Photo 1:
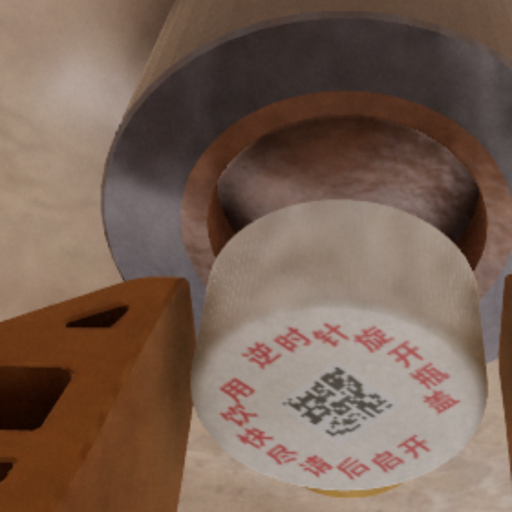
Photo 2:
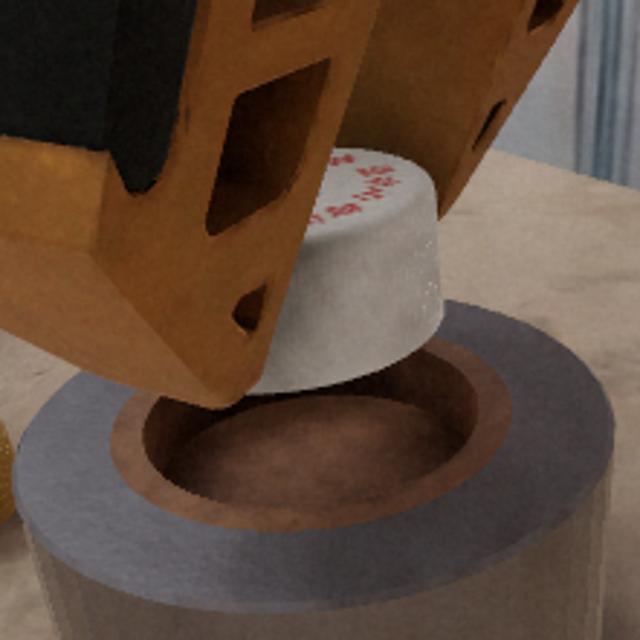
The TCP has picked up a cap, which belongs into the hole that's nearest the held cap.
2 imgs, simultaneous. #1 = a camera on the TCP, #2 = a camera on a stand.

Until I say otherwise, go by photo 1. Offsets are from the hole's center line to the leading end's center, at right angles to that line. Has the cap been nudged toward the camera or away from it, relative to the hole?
Away from it

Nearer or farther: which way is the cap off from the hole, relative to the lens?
Farther

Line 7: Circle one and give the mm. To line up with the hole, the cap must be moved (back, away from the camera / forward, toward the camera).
Forward, toward the camera, 1.6 mm

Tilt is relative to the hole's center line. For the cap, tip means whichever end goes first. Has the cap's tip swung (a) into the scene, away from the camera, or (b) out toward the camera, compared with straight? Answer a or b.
b

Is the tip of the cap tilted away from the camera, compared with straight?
No

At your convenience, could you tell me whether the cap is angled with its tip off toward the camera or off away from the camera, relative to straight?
Toward
